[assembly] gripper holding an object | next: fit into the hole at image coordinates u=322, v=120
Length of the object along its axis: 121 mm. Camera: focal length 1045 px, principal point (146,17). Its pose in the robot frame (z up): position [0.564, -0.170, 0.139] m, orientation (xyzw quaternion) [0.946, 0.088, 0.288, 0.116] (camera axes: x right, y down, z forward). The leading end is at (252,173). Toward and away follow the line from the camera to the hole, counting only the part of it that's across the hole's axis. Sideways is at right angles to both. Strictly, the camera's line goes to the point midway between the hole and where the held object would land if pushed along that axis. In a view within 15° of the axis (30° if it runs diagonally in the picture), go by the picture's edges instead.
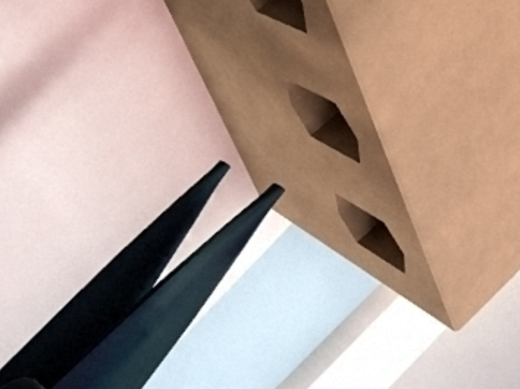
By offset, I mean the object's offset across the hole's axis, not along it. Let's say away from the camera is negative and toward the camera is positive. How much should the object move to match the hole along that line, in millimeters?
-9.0 mm
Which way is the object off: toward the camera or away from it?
Toward the camera, 9.0 mm.
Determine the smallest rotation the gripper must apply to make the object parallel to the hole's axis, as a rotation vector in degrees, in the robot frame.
[4, -4, -6]
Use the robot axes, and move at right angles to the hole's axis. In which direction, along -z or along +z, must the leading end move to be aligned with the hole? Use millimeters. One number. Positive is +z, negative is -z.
-6.1
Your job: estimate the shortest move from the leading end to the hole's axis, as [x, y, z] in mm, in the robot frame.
[4.6, -4.9, -6.1]
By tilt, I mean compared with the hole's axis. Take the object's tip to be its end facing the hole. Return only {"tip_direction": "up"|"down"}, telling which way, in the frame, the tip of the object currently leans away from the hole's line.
{"tip_direction": "up"}
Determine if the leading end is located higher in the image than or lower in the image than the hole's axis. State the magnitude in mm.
0.7 mm higher
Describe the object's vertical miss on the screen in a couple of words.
Too far up
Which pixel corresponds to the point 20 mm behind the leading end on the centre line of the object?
(142,301)
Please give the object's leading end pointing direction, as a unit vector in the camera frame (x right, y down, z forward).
[0.66, -0.68, 0.32]
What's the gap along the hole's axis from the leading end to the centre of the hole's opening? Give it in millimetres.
14.8 mm
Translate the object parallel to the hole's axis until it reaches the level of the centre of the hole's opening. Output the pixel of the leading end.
(338,99)
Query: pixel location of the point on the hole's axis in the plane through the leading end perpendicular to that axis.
(241,190)
